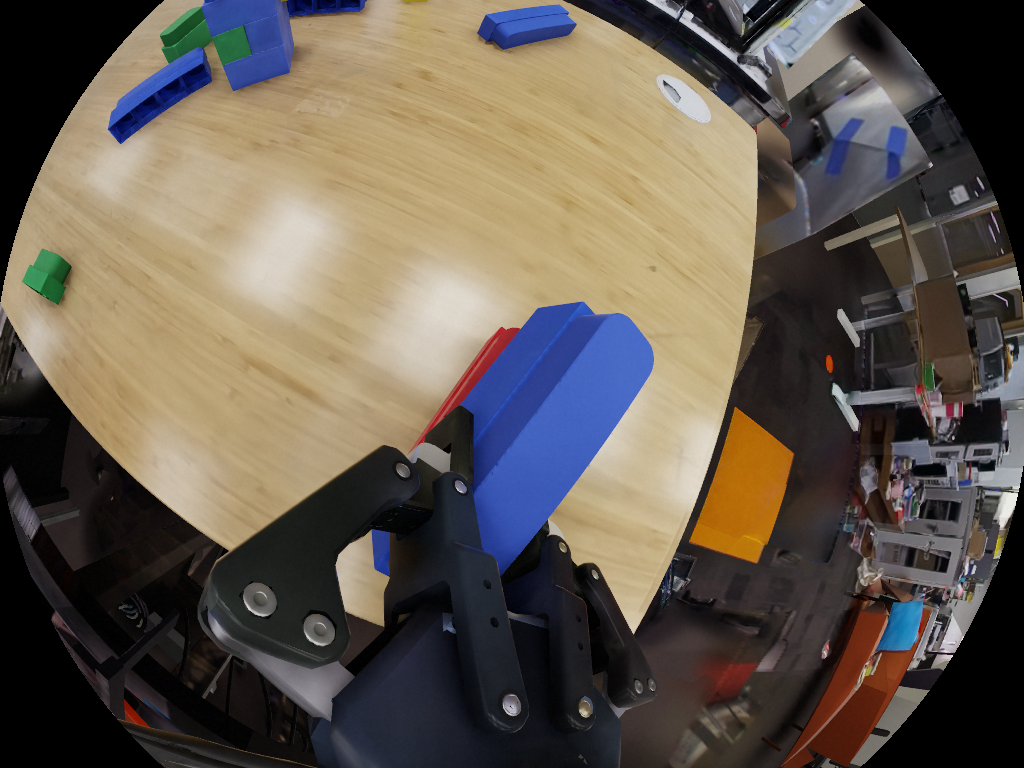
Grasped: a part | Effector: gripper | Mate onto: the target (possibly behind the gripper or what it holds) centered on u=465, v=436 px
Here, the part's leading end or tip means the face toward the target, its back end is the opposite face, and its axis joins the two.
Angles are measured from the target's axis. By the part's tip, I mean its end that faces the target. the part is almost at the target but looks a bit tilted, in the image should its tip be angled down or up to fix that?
its tip should be angled down.
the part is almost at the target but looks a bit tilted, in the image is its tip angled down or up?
its tip is angled up.
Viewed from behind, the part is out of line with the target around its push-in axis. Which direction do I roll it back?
Counterclockwise
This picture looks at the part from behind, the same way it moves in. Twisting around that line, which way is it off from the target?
Clockwise.
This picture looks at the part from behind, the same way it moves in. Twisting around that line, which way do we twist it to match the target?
Counterclockwise.
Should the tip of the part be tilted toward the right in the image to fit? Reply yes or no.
yes
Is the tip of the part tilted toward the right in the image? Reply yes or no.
no
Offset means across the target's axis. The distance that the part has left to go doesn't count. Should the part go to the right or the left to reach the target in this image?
The left
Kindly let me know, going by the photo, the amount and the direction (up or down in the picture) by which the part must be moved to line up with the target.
Down, 2 mm
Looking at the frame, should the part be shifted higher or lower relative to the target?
Lower
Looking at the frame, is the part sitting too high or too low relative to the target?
Too high
